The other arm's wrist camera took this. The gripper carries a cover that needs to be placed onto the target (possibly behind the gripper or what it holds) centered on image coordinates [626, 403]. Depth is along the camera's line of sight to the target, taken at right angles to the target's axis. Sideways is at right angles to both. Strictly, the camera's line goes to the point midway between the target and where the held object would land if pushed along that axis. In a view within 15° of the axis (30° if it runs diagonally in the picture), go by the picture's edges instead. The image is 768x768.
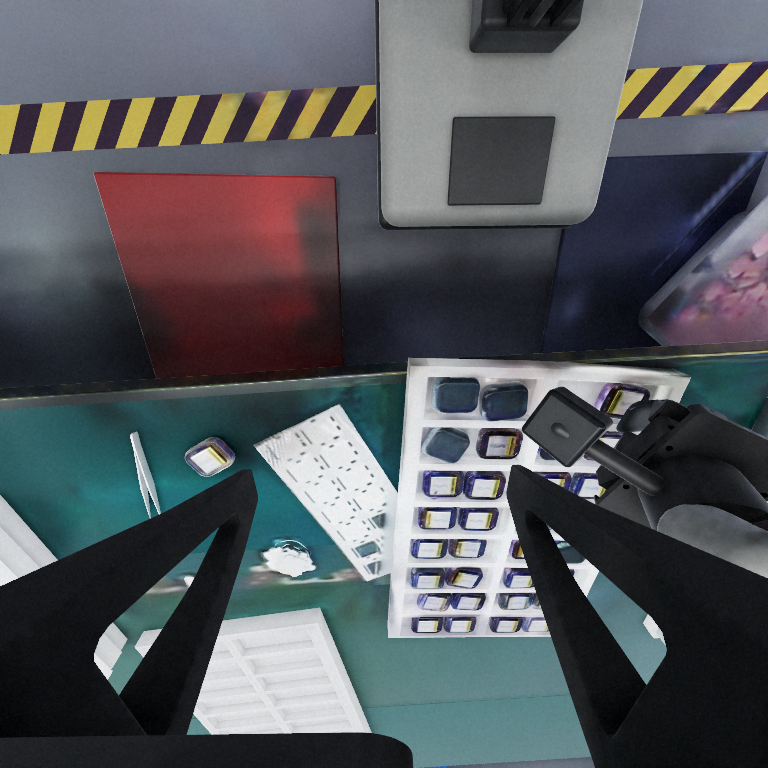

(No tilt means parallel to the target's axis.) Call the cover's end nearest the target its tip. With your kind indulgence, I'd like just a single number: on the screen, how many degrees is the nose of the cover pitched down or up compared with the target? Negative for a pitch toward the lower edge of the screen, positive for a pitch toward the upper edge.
+5°

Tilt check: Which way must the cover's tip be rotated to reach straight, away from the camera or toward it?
The tip must be rotated 11° away from the camera.

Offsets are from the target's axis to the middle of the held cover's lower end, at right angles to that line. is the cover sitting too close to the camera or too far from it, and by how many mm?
too close to the camera, 3.3 mm

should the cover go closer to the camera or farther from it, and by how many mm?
farther from the camera, 3.3 mm

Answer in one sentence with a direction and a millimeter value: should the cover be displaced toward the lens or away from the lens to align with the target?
It should be displaced 3.3 mm away from the lens.

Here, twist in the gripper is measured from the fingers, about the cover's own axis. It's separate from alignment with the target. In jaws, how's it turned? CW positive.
-16°

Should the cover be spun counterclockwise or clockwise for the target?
Clockwise

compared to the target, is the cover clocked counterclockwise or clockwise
counterclockwise

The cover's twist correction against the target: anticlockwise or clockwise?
The twist correction is clockwise.
